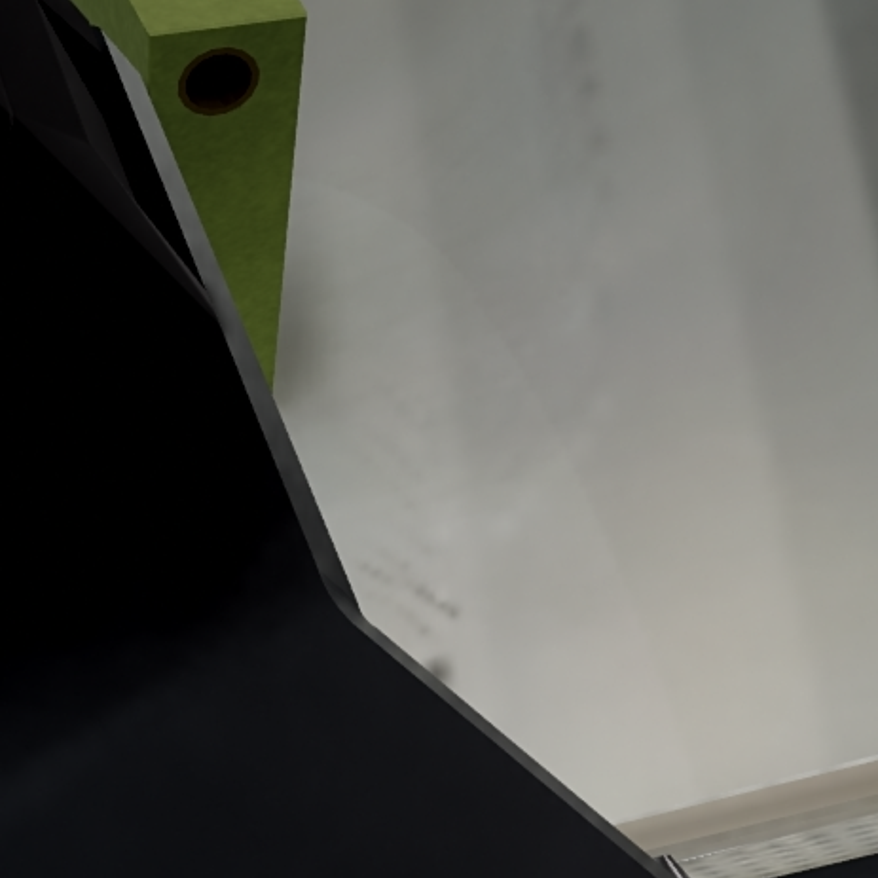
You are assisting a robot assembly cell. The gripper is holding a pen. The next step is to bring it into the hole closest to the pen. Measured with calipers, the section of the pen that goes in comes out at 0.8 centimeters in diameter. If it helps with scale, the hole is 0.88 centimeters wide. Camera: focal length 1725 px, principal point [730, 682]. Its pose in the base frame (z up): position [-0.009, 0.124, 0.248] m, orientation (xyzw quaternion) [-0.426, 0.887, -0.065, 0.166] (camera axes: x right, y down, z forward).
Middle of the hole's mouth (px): [218, 82]
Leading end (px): [654, 849]
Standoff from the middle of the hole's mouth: 120 mm
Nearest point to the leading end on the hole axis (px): [655, 855]
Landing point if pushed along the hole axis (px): [215, 70]

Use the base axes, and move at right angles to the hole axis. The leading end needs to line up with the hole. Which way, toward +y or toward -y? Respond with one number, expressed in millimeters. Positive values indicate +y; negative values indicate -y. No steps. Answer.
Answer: 1

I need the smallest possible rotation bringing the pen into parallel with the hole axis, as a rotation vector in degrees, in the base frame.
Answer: [0, 0, 1]

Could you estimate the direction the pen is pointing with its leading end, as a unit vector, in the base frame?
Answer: [0.99, -0.14, -0.01]

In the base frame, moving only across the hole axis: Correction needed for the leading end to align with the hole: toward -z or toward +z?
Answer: -z

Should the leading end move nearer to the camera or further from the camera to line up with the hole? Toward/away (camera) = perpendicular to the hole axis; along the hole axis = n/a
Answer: Further

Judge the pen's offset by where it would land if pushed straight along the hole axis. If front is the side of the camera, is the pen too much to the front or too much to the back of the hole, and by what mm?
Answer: Too much to the front, 2 mm.

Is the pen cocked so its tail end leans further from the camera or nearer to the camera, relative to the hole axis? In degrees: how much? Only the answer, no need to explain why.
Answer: 0 deg

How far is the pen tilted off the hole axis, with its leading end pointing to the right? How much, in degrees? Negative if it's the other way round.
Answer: 1
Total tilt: 2 deg
